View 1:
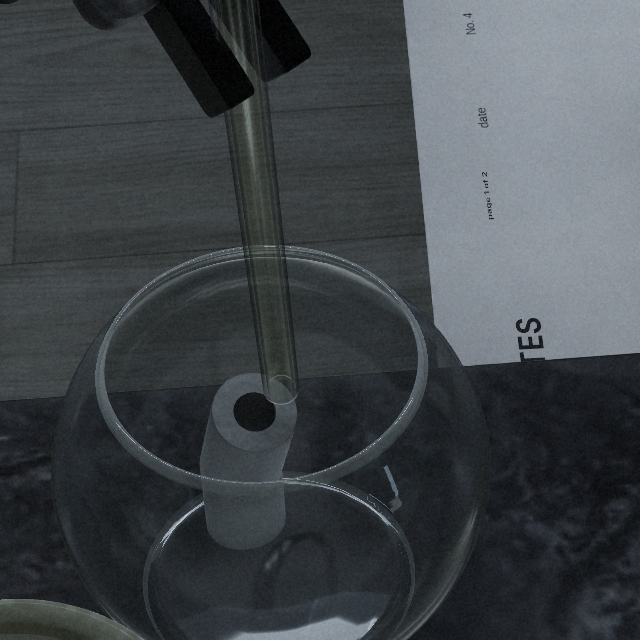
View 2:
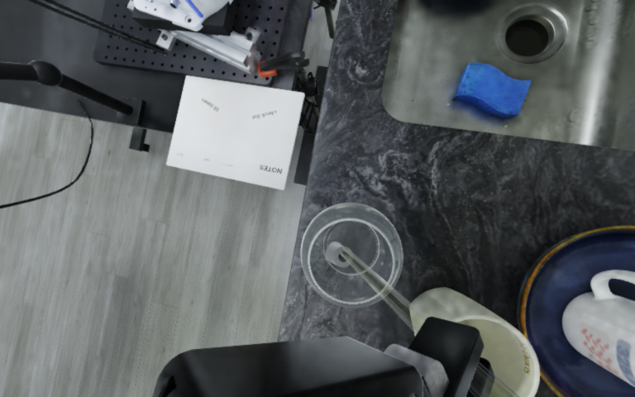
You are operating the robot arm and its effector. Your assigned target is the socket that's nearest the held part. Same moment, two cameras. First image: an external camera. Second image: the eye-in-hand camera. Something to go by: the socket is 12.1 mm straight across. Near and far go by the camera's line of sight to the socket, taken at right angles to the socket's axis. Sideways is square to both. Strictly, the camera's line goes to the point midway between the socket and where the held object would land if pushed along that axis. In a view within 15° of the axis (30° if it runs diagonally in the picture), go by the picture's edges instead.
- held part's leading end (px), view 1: x=281, y=388
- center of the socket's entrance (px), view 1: x=254, y=411
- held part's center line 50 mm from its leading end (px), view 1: x=271, y=309
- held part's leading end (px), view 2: x=344, y=251
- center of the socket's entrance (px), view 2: x=343, y=256
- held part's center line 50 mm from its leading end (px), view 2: x=358, y=265
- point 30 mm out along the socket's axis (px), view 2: x=352, y=260
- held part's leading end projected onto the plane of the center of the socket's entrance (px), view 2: x=341, y=250
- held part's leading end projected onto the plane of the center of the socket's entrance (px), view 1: x=277, y=401

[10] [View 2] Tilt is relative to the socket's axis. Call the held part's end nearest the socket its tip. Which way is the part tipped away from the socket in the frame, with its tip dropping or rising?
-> rising

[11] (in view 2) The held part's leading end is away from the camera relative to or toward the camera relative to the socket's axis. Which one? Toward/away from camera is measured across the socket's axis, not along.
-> toward

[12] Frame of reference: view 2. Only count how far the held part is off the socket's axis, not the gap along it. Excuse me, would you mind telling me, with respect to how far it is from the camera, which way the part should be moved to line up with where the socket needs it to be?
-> Farther from the camera

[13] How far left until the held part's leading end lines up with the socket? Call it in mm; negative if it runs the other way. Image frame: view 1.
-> +5

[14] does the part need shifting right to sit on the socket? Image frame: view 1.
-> no
